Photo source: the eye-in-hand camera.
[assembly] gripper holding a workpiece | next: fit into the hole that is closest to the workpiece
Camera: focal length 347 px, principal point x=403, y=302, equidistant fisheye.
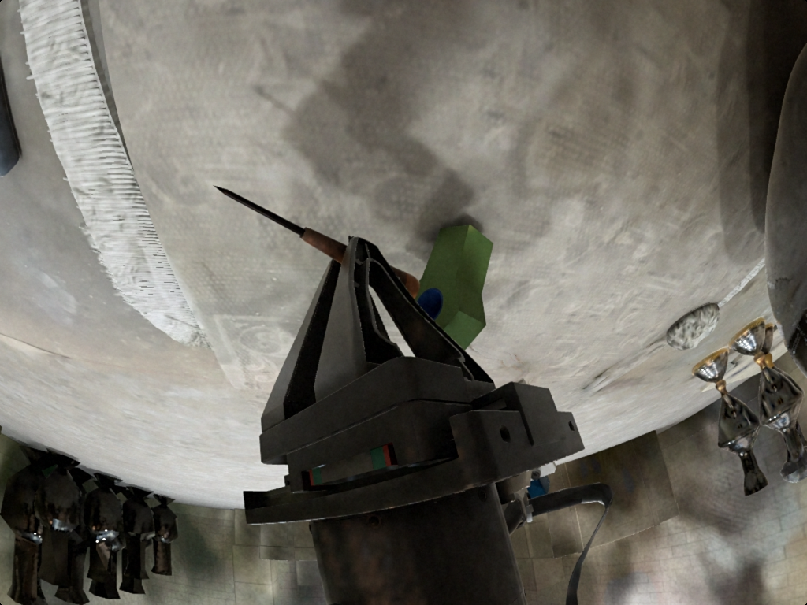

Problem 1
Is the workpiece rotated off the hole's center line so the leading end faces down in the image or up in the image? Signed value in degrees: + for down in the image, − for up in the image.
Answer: 1
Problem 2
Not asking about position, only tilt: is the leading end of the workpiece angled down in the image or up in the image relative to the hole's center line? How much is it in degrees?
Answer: down, 1 deg
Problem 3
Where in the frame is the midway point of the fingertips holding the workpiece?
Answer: x=353, y=254
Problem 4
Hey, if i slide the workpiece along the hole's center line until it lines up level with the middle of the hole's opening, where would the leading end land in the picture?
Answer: x=435, y=302
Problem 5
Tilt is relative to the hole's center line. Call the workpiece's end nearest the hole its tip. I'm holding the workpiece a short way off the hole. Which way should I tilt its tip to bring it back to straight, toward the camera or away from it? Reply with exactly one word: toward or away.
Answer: toward
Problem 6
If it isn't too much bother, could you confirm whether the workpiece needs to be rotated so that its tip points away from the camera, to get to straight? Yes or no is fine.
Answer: No
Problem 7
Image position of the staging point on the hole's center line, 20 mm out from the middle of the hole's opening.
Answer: x=399, y=292
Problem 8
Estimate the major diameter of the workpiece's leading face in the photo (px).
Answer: 25 px
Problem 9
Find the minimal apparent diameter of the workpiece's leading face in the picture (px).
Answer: 16 px
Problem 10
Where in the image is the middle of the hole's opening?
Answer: x=428, y=306
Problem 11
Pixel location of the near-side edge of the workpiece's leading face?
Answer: x=419, y=294
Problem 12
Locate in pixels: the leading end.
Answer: x=412, y=291
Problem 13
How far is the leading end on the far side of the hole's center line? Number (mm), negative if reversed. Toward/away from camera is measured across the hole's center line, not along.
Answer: -3.8
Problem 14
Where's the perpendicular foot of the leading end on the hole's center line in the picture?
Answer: x=405, y=295
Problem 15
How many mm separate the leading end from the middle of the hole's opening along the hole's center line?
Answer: 16.2 mm
